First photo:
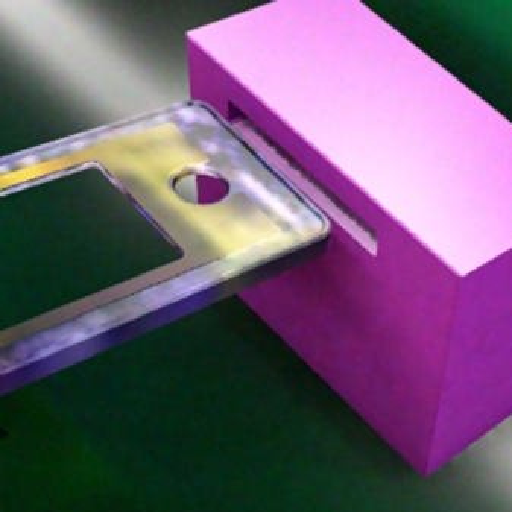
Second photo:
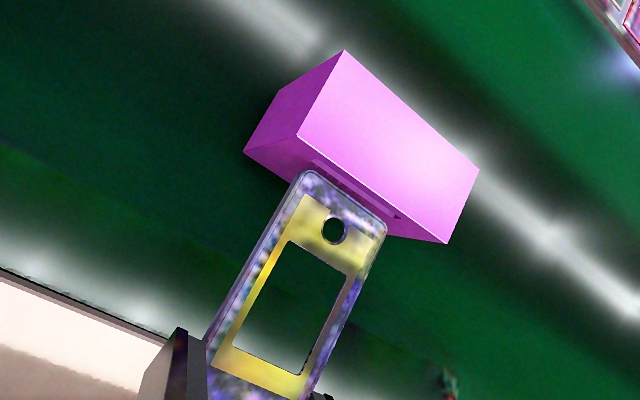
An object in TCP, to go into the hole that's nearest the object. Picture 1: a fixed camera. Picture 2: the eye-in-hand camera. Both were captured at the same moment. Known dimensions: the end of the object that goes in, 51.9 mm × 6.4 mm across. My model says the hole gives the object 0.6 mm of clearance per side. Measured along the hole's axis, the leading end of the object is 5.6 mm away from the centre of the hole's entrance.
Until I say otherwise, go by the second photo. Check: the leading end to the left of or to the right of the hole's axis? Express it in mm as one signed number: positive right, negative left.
-2.7
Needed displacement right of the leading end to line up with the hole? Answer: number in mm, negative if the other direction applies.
2.7
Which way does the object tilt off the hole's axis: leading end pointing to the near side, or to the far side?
Far side
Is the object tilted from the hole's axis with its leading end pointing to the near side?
No
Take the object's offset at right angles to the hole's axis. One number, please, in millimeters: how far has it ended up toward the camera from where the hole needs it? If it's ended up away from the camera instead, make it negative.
+3.4 mm
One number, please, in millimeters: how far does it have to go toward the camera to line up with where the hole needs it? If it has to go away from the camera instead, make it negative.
-3.4 mm
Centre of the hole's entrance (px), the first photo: (300, 176)
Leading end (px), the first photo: (268, 169)
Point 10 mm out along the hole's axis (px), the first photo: (263, 193)
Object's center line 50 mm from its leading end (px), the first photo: (53, 249)
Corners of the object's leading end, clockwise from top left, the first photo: (204, 97), (337, 224), (335, 246), (204, 119)
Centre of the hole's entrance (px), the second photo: (357, 190)
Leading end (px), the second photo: (348, 196)
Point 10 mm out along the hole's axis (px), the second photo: (348, 209)
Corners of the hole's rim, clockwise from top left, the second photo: (310, 160), (317, 158), (402, 219), (392, 218)
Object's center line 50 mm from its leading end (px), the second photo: (296, 298)
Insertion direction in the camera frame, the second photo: [0.46, -0.86, 0.22]
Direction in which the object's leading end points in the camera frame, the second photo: [0.45, -0.85, 0.28]
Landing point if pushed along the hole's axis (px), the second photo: (353, 186)
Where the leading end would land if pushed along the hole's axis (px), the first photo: (288, 160)
